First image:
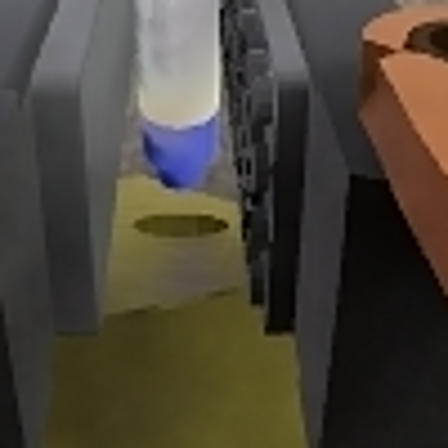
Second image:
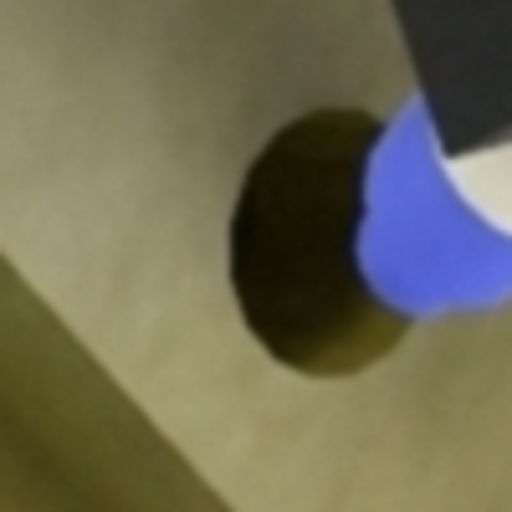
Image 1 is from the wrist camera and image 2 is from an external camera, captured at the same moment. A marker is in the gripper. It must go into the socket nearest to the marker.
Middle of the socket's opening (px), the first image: [180, 224]
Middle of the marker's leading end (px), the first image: [180, 175]
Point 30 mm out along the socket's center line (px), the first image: [179, 21]
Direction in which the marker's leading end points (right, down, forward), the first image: [0.03, 0.85, 0.53]
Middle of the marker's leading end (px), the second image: [410, 256]
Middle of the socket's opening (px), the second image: [335, 246]
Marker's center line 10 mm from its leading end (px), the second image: [496, 166]
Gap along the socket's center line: 7.4 mm
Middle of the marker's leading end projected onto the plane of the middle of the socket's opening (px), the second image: [336, 245]
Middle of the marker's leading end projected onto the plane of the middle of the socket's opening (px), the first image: [180, 224]
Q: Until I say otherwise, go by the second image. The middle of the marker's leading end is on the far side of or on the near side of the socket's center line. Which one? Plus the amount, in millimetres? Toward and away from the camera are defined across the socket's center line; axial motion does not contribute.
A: 0.0 mm
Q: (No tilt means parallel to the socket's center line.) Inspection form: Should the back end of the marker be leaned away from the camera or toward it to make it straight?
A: The back end should be leaned 10.5° away from the camera.
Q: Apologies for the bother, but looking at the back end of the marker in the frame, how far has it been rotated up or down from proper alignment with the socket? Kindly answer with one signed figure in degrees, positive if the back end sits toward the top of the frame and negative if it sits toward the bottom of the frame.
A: +28.7°
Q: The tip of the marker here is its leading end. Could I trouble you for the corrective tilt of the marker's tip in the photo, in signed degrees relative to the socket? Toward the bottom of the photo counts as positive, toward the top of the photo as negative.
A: -28.7°
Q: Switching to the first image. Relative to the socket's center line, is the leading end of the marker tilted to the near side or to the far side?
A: Far side
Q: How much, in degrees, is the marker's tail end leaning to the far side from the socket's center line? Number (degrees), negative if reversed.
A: -30.4
